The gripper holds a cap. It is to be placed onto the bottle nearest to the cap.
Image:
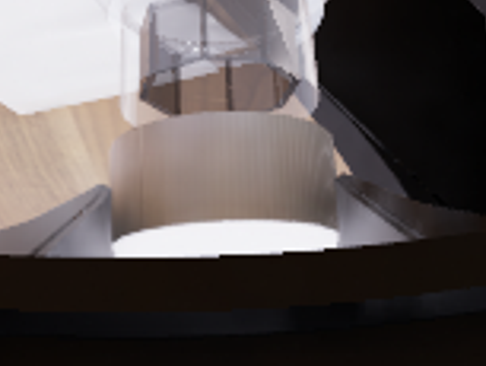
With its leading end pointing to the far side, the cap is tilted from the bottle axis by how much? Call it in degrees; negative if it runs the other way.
-3.1
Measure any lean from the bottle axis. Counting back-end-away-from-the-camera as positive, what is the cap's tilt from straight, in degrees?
3.1 degrees
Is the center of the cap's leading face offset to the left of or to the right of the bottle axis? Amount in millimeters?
Right, 0.2 mm
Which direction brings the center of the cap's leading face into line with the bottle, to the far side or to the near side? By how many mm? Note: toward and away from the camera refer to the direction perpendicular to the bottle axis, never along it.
Near side, 10.1 mm
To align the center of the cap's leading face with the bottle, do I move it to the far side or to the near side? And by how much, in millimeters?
Near side, 10.1 mm
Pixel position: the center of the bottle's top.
(218, 91)
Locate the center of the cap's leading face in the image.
(221, 150)
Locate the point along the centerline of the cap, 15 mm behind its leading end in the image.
(225, 235)
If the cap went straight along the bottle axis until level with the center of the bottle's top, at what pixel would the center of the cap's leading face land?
(220, 116)
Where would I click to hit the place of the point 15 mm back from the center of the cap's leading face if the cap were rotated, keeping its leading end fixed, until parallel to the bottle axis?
(224, 233)
